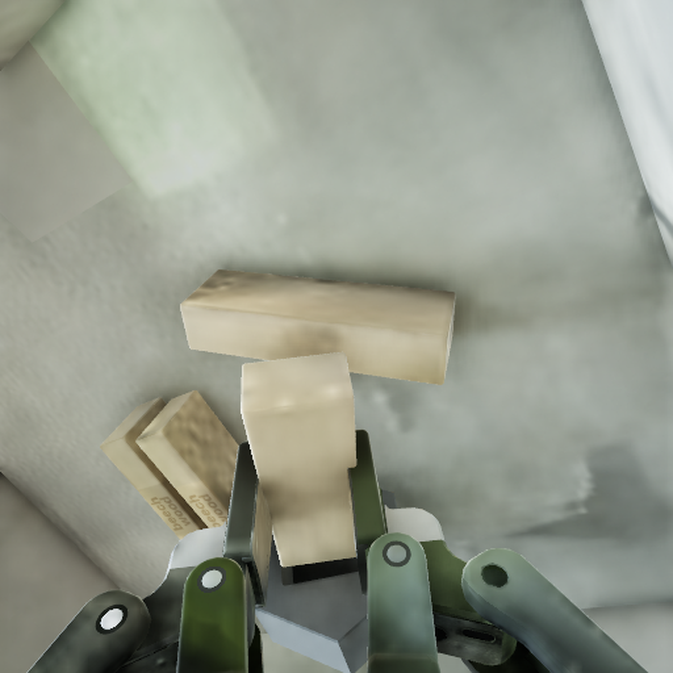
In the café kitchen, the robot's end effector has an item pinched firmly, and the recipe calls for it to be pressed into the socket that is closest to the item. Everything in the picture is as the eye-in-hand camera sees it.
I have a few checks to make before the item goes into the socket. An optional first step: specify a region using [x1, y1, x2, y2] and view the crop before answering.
[160, 340, 490, 670]
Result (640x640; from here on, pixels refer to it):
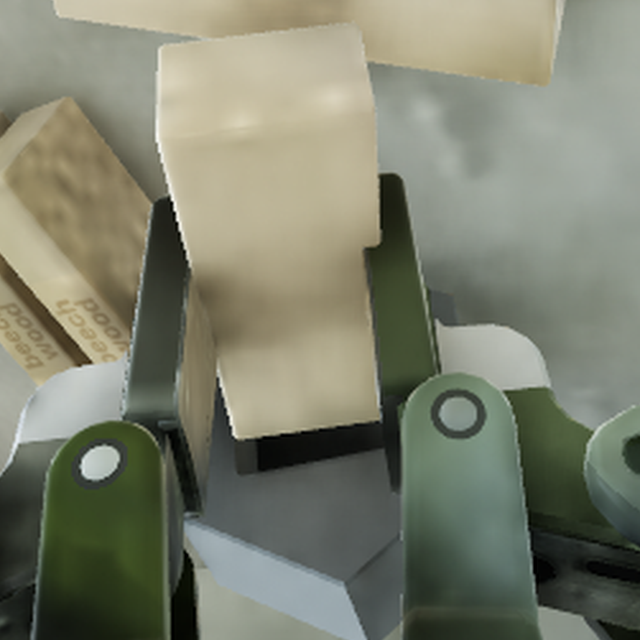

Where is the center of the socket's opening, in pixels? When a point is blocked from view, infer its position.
x=322, y=397

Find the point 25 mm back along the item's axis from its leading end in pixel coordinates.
x=291, y=307

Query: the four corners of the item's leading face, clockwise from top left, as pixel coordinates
x=231, y=354, x=375, y=335, x=388, y=421, x=233, y=442

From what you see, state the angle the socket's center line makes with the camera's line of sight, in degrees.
28

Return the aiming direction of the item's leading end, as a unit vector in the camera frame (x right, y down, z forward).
[0.07, 0.74, 0.67]

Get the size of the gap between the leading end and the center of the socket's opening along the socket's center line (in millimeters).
2

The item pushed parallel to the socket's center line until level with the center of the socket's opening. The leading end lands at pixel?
x=309, y=393

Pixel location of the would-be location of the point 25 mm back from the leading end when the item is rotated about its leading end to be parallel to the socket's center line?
x=278, y=306

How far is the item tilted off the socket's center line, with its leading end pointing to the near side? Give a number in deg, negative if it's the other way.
-2

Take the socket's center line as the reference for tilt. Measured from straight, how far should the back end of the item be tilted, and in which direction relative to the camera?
2°, away from the camera

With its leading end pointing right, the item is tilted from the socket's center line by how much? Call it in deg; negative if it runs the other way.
-4

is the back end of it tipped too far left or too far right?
right

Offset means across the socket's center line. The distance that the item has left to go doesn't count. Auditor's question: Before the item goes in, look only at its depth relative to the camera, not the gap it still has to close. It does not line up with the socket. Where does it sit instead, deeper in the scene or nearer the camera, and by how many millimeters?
Deeper in the scene, 2 mm

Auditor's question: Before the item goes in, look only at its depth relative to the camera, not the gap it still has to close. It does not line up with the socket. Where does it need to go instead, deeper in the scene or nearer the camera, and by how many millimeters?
Nearer the camera, 2 mm

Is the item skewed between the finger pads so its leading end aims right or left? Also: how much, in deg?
1 degree right

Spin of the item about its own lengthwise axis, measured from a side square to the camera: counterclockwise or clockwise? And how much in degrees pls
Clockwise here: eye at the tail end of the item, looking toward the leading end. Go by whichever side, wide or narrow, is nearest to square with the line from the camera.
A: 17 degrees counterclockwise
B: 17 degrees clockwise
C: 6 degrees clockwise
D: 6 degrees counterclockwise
C

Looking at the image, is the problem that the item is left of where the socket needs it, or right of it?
It's left of it.

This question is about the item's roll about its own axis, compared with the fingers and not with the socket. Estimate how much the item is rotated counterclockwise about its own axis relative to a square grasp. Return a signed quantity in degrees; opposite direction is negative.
2

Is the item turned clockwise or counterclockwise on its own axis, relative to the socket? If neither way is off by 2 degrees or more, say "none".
none

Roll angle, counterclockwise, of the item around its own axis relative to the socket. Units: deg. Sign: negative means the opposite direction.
-1

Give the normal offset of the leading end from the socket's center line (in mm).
2
